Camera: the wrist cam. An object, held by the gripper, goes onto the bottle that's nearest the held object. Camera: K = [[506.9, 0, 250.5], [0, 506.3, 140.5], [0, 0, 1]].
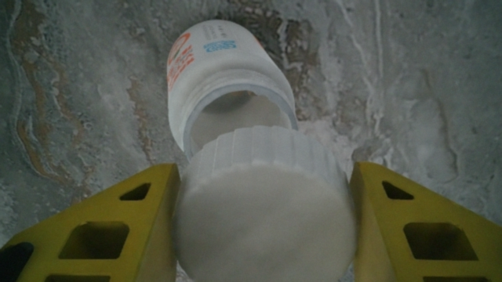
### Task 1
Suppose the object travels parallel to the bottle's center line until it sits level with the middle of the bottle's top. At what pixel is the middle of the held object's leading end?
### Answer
(243, 141)
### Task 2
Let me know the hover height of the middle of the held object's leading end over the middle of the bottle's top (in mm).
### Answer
35.0 mm
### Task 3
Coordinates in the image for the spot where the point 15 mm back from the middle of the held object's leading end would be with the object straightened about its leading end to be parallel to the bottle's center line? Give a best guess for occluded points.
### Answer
(277, 237)
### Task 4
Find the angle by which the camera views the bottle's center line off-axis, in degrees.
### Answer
26 degrees
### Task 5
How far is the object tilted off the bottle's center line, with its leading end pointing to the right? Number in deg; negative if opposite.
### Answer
11
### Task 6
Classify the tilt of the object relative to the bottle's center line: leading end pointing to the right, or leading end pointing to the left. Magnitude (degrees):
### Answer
Right, 11 degrees
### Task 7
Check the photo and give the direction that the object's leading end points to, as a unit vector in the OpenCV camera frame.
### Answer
[0.02, -0.48, 0.88]
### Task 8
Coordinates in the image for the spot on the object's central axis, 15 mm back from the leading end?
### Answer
(264, 241)
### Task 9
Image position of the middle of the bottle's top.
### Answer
(242, 139)
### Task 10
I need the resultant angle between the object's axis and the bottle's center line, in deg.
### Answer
11 degrees
